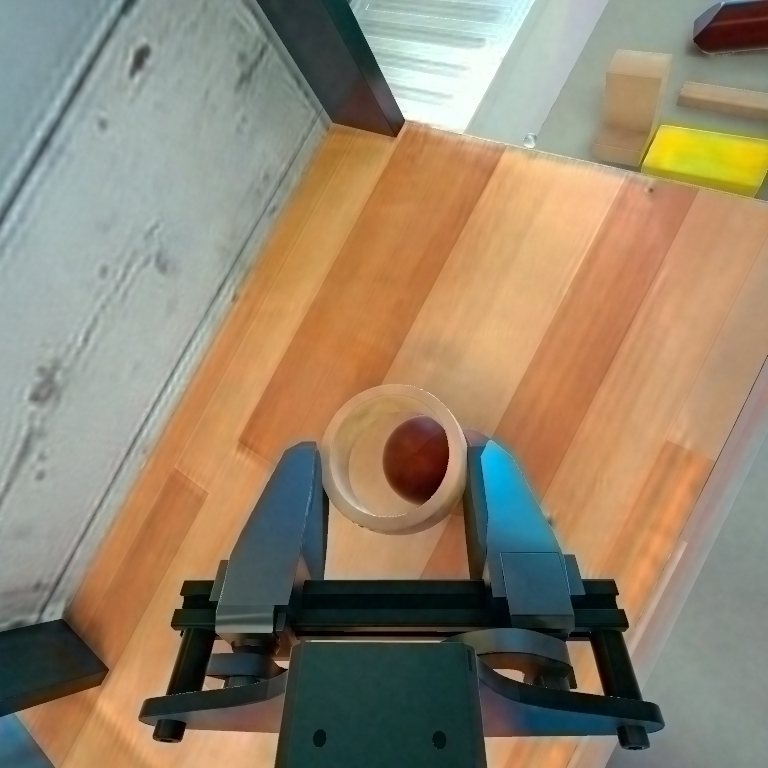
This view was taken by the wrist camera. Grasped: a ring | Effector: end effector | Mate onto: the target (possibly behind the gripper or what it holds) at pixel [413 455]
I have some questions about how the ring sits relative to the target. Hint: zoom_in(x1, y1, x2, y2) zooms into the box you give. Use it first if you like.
zoom_in(310, 350, 530, 570)
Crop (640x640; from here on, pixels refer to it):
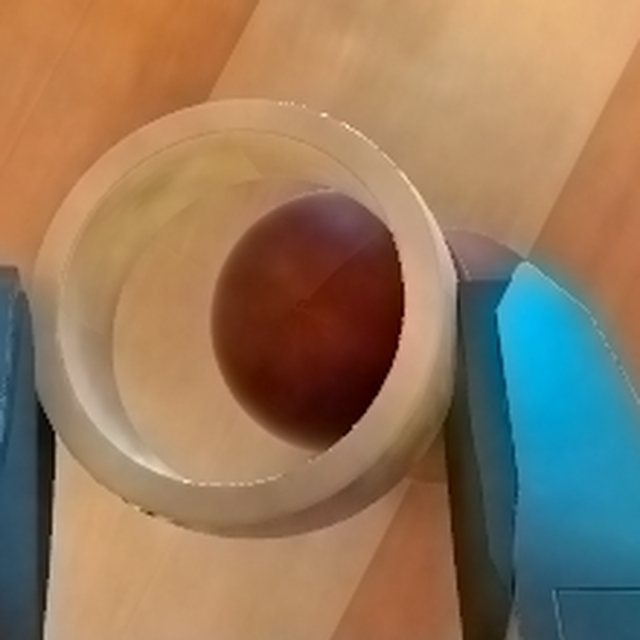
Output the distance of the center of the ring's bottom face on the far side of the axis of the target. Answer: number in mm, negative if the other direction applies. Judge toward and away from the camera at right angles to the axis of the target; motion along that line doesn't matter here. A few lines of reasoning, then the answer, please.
Leading end at (265, 333), target at (301, 307)
Gap along the axis ≈ 3.8 mm
Pushed straight on, it lands at (277, 336)
Its miss has a component of 16.1 px to the far side
Scale that way ≈ 9.01 px/mm
Offset = 16.1 / 9.01 = 1.8 mm
Answer: +1.8
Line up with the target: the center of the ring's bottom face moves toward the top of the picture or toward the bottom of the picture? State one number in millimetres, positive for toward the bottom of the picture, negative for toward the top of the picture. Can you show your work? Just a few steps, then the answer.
Leading end at (265, 333), target at (301, 307)
Gap along the axis ≈ 3.8 mm
Pushed straight on, it lands at (277, 336)
Its miss has a component of 34.5 px toward the bottom of the picture
Scale that way ≈ 9.53 px/mm
Offset = 34.5 / 9.53 = 3.6 mm
Answer: -3.6
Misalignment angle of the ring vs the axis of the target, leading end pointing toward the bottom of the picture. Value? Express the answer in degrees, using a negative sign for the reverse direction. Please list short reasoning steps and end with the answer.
Leading end at (265, 333)
10 mm back along its center line: (240, 312)
If it were straight, that would be at (233, 325)
The difference has a component of 13.9 px toward the top of the picture
At about 10.39 px/mm, that's 13.9 / 10.39 = 1.3 mm
Its rear end leans asin(1.3 / 10) = 7° that way, so its leading end points toward the bottom of the picture
Answer: +7
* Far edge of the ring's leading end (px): (92, 281)
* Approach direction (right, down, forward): [0.35, 0.23, 0.91]
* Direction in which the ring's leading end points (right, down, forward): [0.28, 0.35, 0.90]
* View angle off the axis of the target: 18 degrees
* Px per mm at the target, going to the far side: 9.0
